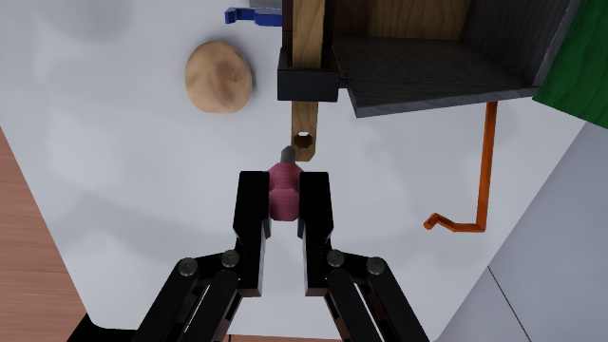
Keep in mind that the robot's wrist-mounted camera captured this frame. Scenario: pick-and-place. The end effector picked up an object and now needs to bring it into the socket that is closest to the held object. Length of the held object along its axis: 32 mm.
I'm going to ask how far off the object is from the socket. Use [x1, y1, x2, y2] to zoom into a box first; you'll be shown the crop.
[240, 110, 340, 210]
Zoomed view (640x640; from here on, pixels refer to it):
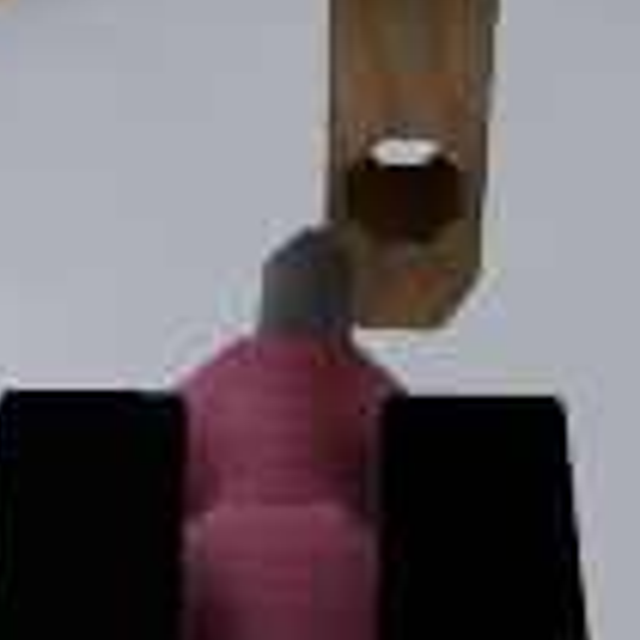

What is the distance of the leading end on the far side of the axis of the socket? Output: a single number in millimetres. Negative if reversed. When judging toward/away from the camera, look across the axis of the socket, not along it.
2.7

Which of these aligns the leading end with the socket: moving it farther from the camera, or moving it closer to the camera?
closer

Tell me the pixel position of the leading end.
(313,241)

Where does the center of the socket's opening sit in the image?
(405,190)

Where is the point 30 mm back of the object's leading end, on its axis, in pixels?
(282,586)

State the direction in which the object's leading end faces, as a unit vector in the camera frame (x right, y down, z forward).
[0.01, -0.57, 0.82]

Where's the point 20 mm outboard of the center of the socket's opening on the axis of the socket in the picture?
(411,398)

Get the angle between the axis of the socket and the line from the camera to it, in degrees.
30.0°

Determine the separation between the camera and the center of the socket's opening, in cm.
11.8 cm

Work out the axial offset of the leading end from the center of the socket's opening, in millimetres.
1.2 mm

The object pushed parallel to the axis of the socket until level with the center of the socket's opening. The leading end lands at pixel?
(314,230)
